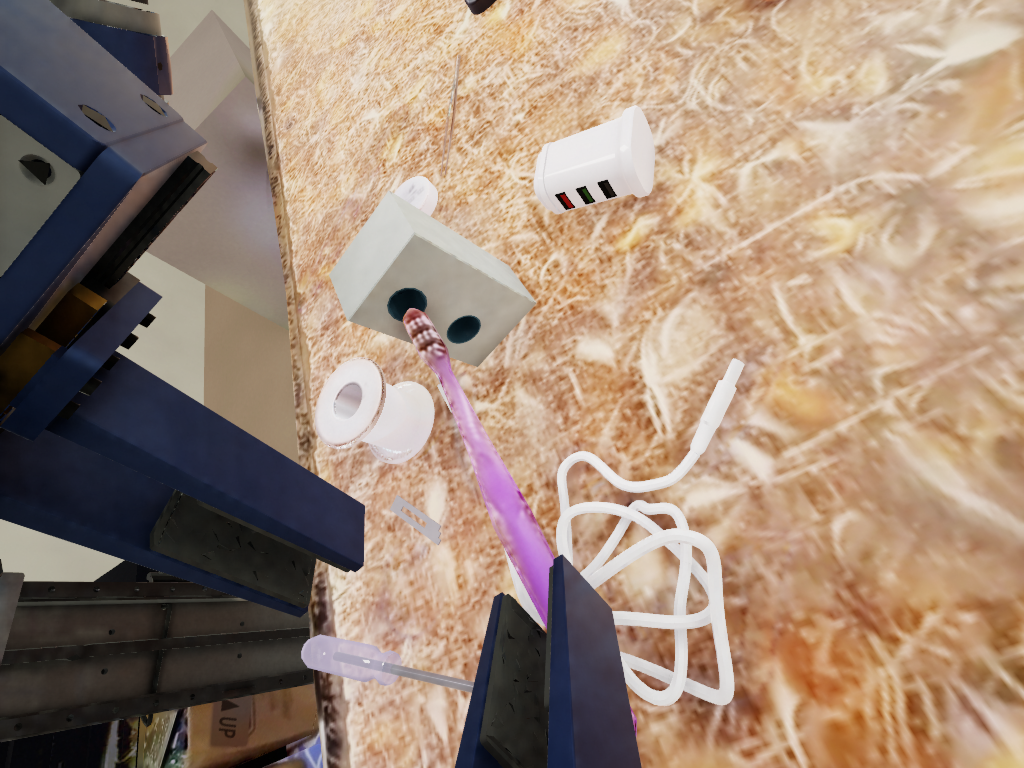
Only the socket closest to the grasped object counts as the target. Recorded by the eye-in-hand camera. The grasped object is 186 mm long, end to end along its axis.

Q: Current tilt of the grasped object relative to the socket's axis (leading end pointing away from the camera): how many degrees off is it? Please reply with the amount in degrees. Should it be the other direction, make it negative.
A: -6
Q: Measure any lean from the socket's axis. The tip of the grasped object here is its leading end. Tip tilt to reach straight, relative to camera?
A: 6° away from the camera.
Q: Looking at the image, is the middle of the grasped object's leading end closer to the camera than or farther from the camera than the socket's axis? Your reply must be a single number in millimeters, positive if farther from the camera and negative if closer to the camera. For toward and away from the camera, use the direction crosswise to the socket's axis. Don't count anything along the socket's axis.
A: 3
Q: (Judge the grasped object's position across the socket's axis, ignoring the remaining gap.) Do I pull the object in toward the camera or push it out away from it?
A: Pull it in toward the camera, 3 mm.
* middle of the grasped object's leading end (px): (412, 312)
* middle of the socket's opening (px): (407, 305)
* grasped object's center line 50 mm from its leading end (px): (453, 395)
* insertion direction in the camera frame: [-0.44, -0.71, 0.56]
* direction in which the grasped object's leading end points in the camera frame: [-0.44, -0.77, 0.47]
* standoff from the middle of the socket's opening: 3 mm
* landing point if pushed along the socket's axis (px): (410, 308)
